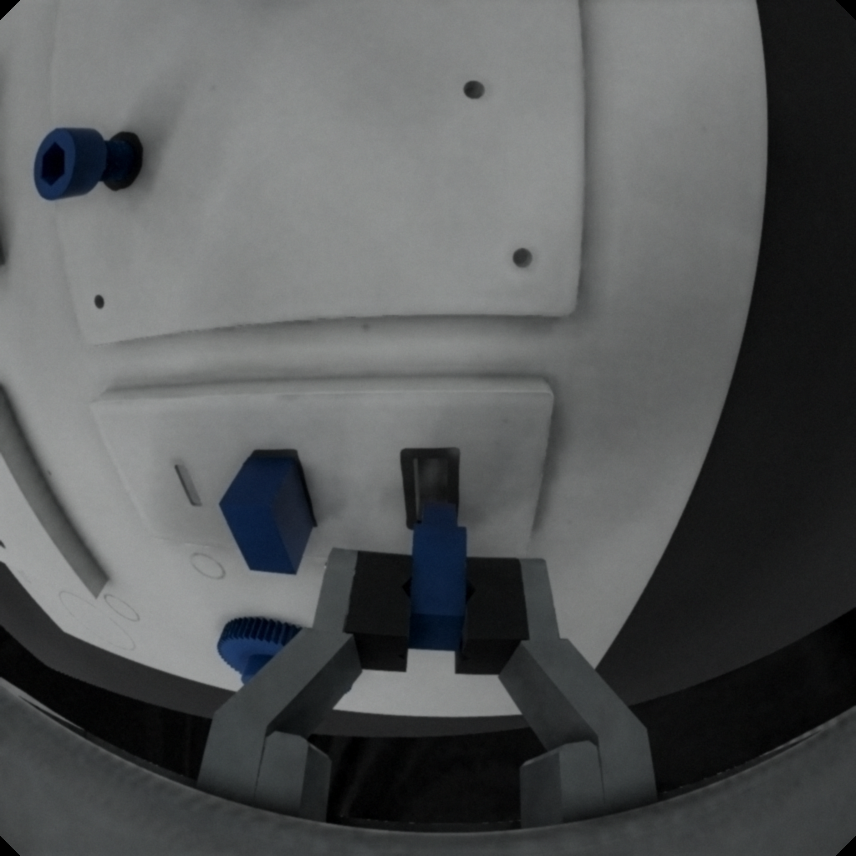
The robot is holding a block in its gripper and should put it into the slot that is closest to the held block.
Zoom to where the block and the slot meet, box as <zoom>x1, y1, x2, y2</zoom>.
<zoom>320, 430, 600, 710</zoom>
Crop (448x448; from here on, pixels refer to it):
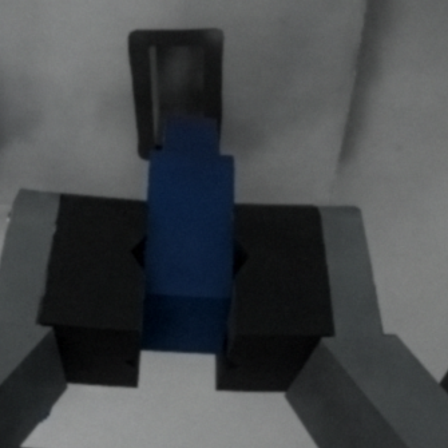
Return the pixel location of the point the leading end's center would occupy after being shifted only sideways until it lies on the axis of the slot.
[175, 145]
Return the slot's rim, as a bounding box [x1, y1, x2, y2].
[147, 45, 204, 150]
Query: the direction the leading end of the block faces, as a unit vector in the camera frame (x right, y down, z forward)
[0.02, -0.38, 0.92]
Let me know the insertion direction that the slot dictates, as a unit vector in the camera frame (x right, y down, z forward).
[0.04, -0.52, 0.85]
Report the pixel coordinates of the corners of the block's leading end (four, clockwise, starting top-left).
[165, 114], [216, 118], [202, 225], [157, 222]
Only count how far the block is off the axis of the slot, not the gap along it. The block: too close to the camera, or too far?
Too far
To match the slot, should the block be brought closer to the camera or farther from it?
Closer
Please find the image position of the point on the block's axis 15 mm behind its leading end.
[184, 250]
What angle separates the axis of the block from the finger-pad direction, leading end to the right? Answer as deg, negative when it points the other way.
0.2
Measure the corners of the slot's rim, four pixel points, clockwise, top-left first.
[147, 45], [204, 45], [204, 150], [154, 149]
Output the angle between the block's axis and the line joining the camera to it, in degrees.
37.9
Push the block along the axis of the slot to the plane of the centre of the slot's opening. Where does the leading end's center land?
[186, 129]
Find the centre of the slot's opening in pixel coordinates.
[177, 101]
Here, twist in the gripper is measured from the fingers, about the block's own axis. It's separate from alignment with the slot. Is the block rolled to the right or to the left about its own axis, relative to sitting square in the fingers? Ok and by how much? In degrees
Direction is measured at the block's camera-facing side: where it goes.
0.4° right
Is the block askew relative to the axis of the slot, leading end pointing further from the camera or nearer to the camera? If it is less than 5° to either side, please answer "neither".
Further
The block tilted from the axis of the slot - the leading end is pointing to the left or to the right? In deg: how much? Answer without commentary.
0.6° left
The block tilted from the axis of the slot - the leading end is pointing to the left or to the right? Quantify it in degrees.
0.6° left
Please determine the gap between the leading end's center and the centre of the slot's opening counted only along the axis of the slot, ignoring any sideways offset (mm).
9
